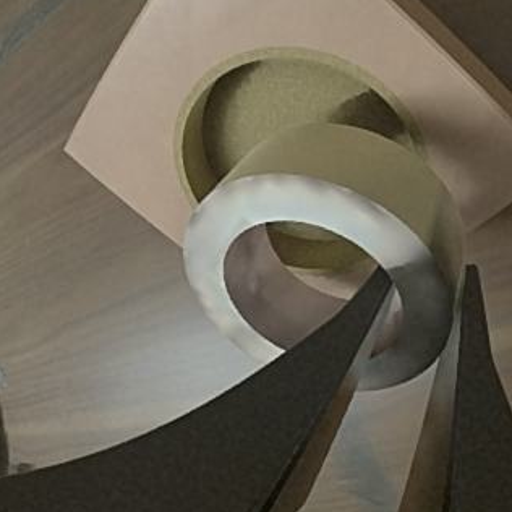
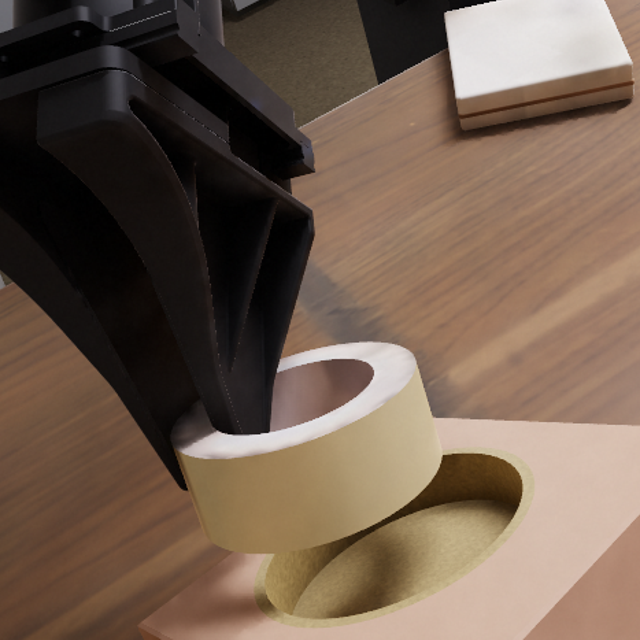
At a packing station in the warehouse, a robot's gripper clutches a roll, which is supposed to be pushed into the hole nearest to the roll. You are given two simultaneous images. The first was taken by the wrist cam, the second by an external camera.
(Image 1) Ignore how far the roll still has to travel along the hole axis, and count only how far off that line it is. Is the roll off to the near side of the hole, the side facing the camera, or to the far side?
far

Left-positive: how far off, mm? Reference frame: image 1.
-18.6 mm

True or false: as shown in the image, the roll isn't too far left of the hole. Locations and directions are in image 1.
True

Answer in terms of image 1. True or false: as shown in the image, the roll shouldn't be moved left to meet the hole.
False

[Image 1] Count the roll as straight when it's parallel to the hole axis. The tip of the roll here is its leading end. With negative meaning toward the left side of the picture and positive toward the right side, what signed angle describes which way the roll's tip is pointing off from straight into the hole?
+8°
